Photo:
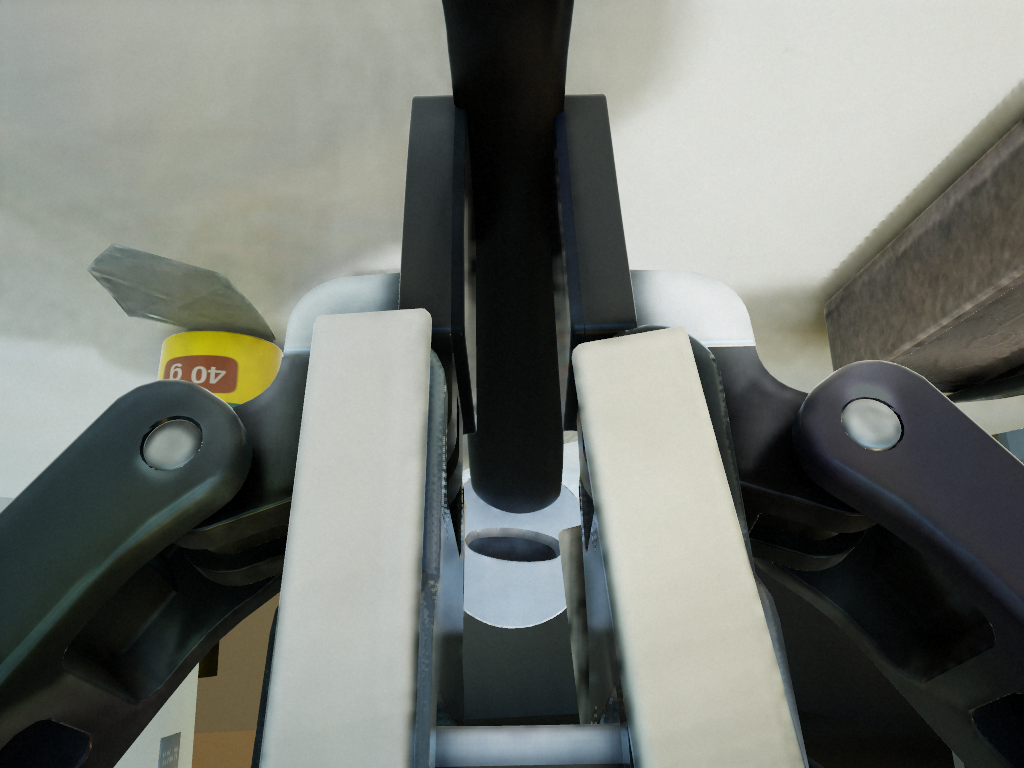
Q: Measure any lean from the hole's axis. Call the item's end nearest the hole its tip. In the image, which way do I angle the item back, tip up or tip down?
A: Tip up
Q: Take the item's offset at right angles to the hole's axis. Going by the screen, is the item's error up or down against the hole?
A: The error is up on the screen.
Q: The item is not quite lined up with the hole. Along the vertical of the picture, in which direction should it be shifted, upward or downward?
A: Downward
